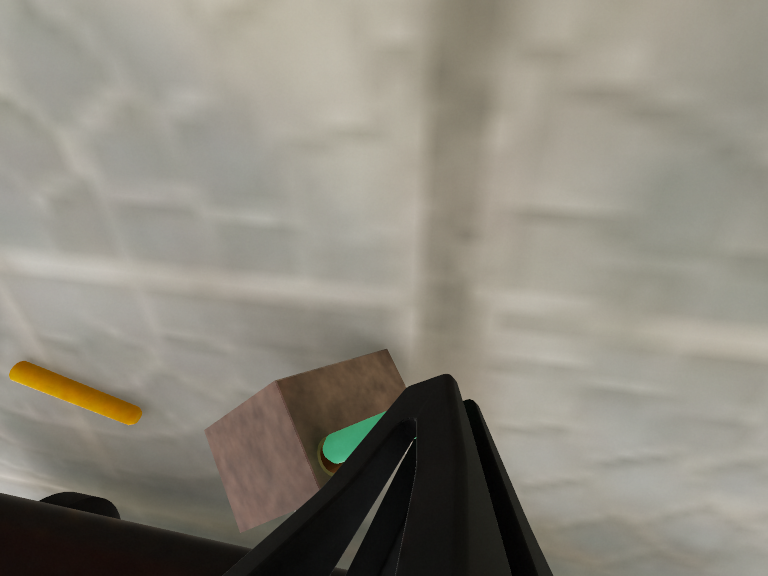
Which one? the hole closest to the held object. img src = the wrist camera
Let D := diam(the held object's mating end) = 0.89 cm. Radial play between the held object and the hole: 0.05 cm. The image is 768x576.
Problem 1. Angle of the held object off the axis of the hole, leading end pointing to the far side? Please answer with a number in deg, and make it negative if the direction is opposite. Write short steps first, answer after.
Leading end at (329, 450)
10 mm back along its center line: (353, 441)
If it were straight, that would be at (351, 439)
The difference has a component of 1.8 px to the far side
At about 2.51 px/mm, that's 1.8 / 2.51 = 0.7 mm
Its tail end leans asin(0.7 / 10) = 4° that way, so its leading end points to the near side
=> -4
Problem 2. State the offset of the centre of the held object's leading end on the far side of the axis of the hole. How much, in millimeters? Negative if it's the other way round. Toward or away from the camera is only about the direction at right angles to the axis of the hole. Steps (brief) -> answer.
Leading end at (329, 450), hole at (333, 455)
Gap along the axis ≈ 1.1 mm
Pushed straight in, it lands at (326, 451)
Its miss has a component of 4.7 px to the near side
Scale that way ≈ 2.55 px/mm
Offset = 4.7 / 2.55 = 1.8 mm
=> -1.8
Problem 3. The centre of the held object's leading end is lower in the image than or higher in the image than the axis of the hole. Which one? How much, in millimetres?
Higher, 2.0 mm
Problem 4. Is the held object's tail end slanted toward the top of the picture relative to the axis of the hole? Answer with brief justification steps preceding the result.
Leading end at (329, 450)
10 mm back along its center line: (353, 441)
If it were straight, that would be at (351, 439)
The difference has a component of 2.9 px toward the bottom of the picture
At about 3.65 px/mm, that's 2.9 / 3.65 = 0.8 mm
Its tail end leans asin(0.8 / 10) = 5° that way, so its leading end points toward the top of the picture
=> No
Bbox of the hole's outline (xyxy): [320, 439, 346, 473]
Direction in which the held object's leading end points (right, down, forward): [-0.76, 0.43, 0.48]
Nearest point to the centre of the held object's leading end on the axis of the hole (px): (335, 454)
